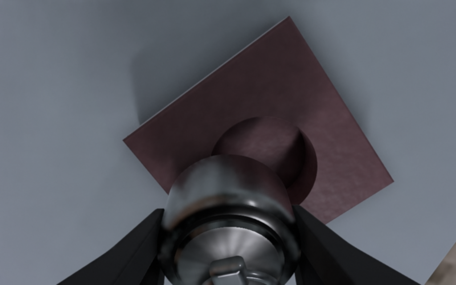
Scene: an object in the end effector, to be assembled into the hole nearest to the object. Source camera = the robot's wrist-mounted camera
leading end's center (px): (228, 206)
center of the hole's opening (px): (263, 169)
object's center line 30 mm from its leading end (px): (229, 269)
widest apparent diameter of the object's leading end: 120 px
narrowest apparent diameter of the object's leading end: 99 px
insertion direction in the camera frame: [-0.01, -0.26, 0.97]
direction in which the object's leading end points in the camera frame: [-0.01, -0.41, 0.91]
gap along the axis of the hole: 17.4 mm
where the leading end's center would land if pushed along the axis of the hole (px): (227, 188)
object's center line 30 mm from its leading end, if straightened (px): (229, 254)
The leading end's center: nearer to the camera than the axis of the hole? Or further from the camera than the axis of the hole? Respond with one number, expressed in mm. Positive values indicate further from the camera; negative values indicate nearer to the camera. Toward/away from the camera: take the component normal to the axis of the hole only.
5.8
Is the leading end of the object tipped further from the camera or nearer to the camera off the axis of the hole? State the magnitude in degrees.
nearer, 9 degrees
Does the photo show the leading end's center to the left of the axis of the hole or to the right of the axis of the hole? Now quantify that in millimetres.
left, 15.7 mm
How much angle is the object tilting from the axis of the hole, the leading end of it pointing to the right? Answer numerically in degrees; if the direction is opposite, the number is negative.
1
